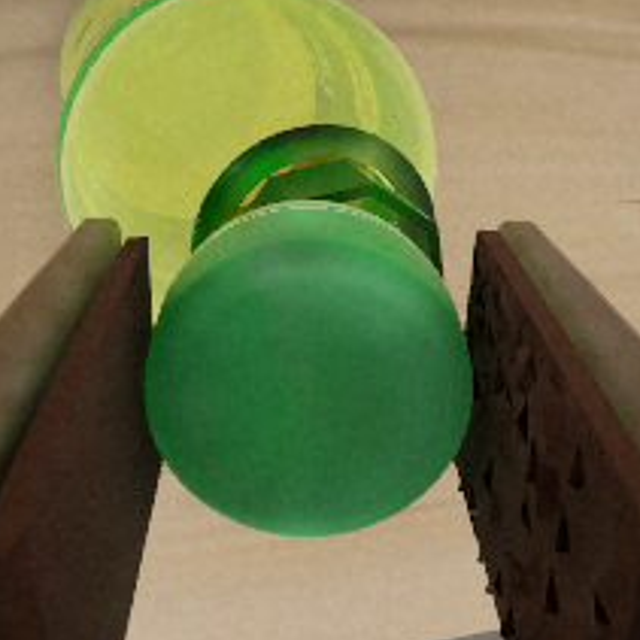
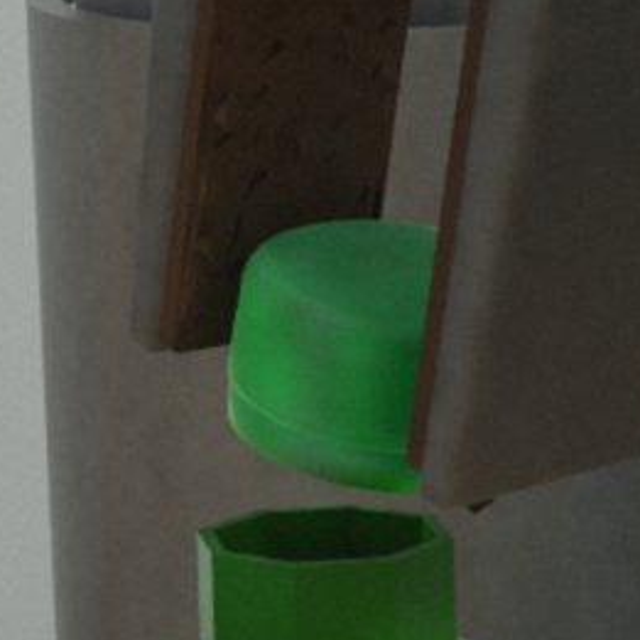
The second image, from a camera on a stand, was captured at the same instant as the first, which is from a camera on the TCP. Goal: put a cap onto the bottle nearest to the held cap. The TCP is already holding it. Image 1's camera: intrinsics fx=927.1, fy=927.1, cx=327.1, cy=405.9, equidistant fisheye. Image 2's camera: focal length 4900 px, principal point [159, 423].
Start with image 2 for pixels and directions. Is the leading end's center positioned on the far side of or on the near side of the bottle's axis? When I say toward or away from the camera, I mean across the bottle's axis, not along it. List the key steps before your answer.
Image 2: leading end at [383, 427], bottle at [324, 533]
Image 1: leading end at [307, 339], bottle at [349, 287]
Let g be the gap along the axis, d the offset away from image 2's camera, and s the offset to the right in image 2
s ≈ 5.8 mm
In image 2 it looks 9.7 mm out along the axis: 0.97 g + 0.24 d = 9.7
In image 1 it looks 1.4 mm out along the axis: 0.46 g + 0.88 d + 0.14 s = 1.4
Solving: g = 11.3 mm, d = -5.2 mm
Final answer: near side
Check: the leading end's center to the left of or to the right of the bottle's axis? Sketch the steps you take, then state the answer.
Leading end at [383, 427], bottle at [324, 533]
Gap along the axis ≈ 11.2 mm
Pushed straight on, it lands at [386, 544]
Its miss has a component of 61.7 px right
Scale that way ≈ 10.67 px/mm
Offset = 61.7 / 10.67 = 5.8 mm
Final answer: right
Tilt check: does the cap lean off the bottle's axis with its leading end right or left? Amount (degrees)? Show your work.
Leading end at [383, 427]
10 mm back along its center line: [396, 327]
If it were straight, that would be at [380, 321]
The difference has a component of 16.5 px right
At about 10.87 px/mm, that's 16.5 / 10.87 = 1.5 mm
Its tail end leans asin(1.5 / 10) = 9° that way, so its leading end points left
Final answer: left, 9°
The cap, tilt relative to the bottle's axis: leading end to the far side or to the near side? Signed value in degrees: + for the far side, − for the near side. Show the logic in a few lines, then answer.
If it were straight, the cap would be seen about 78° from end-on
It's seen about 66° from end-on
Its tail end leans 78 - 66 = 12° to the near side, so its leading end points to the far side
Final answer: 12
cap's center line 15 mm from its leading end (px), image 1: [308, 407]
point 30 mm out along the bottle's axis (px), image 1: [449, 413]
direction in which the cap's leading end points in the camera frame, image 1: [-0.02, -0.46, 0.89]
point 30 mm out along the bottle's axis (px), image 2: [314, 219]
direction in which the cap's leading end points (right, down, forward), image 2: [-0.11, 0.91, 0.40]
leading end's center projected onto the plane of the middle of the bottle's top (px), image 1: [282, 298]
